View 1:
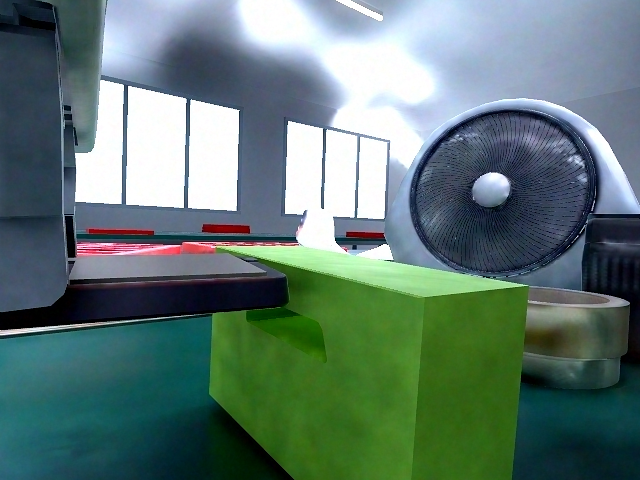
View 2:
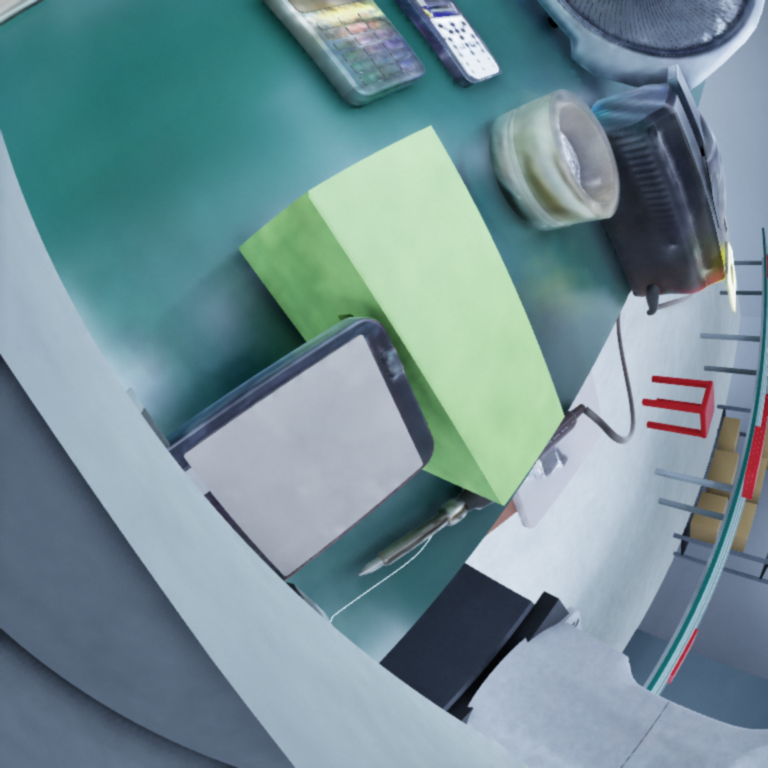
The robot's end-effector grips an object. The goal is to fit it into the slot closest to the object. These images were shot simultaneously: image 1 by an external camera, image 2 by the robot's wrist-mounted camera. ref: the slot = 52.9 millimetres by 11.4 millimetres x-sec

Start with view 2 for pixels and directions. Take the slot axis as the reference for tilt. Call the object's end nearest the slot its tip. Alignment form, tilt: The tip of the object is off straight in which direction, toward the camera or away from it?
The tip is off straight by 3.5° away from the camera.

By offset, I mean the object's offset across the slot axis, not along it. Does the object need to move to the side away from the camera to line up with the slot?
Yes

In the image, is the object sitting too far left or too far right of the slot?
Right

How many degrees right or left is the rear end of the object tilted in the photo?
8.4° left.
